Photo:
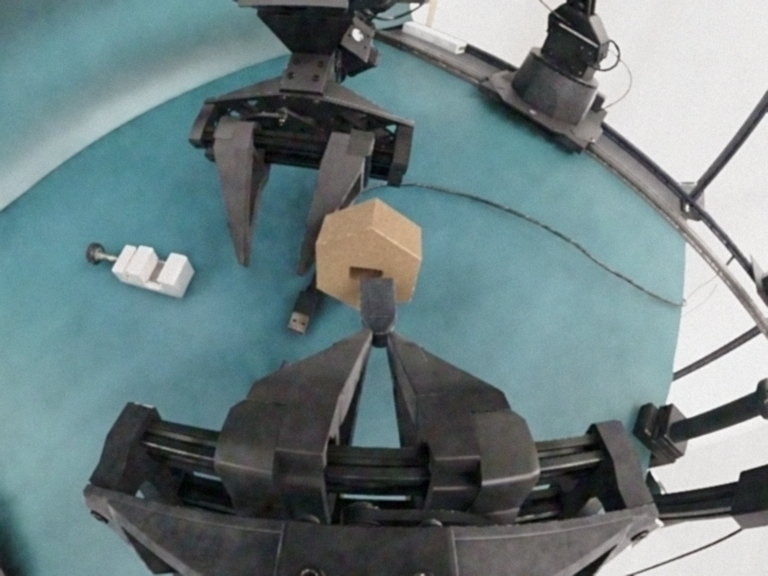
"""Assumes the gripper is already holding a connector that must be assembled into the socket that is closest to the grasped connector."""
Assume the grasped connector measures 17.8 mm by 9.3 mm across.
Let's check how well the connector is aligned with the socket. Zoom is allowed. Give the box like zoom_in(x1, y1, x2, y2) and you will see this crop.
zoom_in(320, 250, 450, 380)
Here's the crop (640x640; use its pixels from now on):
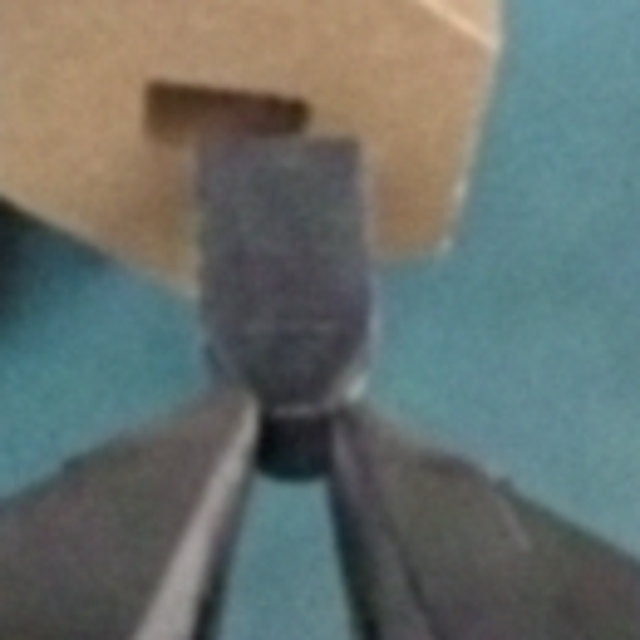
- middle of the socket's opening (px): [225, 122]
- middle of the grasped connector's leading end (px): [276, 158]
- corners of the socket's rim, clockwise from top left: [144, 77], [314, 99], [303, 165], [139, 144]
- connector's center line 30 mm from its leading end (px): [292, 424]
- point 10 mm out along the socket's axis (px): [215, 186]
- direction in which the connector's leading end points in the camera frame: [-0.06, -0.85, 0.53]
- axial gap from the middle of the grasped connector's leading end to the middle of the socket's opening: 10.6 mm
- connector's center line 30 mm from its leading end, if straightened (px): [250, 388]
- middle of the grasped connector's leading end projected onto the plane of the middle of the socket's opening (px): [284, 89]
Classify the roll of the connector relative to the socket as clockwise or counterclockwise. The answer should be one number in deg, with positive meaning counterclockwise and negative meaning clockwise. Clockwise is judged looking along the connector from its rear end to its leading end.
2
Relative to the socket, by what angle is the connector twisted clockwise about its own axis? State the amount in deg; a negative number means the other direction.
-2
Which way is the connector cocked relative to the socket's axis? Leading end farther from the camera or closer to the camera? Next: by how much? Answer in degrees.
closer, 12 degrees
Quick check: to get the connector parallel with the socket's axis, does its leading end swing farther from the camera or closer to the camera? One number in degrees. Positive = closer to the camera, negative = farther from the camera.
-12
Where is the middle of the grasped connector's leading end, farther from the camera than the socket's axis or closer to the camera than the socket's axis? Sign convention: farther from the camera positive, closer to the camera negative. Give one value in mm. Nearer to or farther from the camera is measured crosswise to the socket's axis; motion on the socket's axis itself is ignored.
-5.9
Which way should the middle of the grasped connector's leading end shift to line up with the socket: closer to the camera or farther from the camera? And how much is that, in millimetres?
farther, 5.9 mm
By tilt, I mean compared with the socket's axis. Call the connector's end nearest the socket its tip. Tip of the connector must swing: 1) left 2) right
2
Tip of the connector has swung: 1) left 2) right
1
